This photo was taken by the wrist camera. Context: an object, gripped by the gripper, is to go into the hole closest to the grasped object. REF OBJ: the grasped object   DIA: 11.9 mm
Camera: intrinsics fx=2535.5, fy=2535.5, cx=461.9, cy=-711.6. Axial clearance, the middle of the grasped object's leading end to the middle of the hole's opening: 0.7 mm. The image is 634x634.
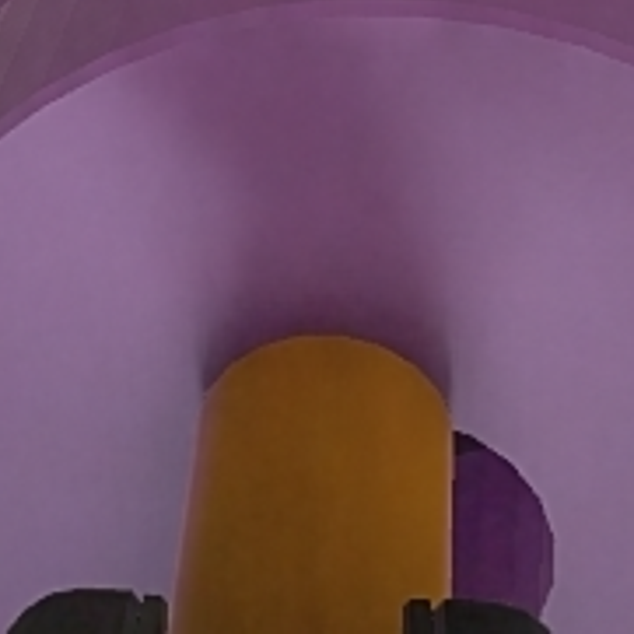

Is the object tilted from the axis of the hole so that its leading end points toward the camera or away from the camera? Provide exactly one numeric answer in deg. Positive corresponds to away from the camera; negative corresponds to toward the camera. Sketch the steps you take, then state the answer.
If it were straight, the object would be seen about 38° from end-on
It's seen about 43° from end-on
Its back end leans 43 - 38 = 5° away from the camera, so its leading end points toward the camera
Answer: -5

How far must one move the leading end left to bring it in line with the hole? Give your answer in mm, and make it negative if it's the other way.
-4.3

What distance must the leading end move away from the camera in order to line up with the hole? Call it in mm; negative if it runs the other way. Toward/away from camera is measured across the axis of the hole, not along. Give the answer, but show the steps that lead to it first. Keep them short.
Leading end at (326, 420), hole at (399, 553)
Gap along the axis ≈ 0.7 mm
Pushed straight in, it lands at (327, 410)
Its miss has a component of 130.4 px toward the camera
Scale that way ≈ 18.22 px/mm
Offset = 130.4 / 18.22 = 7.2 mm
Answer: +7.2

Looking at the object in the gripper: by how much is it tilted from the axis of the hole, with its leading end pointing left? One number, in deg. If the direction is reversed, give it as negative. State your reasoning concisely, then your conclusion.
Leading end at (326, 420)
10 mm back along its center line: (312, 593)
If it were straight, that would be at (300, 573)
The difference has a component of 14.0 px right
At about 23.25 px/mm, that's 14.0 / 23.25 = 0.6 mm
Its back end leans asin(0.6 / 10) = 3° that way, so its leading end points left
Answer: +3
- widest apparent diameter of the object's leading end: 254 px
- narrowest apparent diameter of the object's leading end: 202 px
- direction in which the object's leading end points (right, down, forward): [0.01, -0.32, 0.95]
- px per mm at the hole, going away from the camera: 18.0
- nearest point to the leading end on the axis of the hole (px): (398, 564)
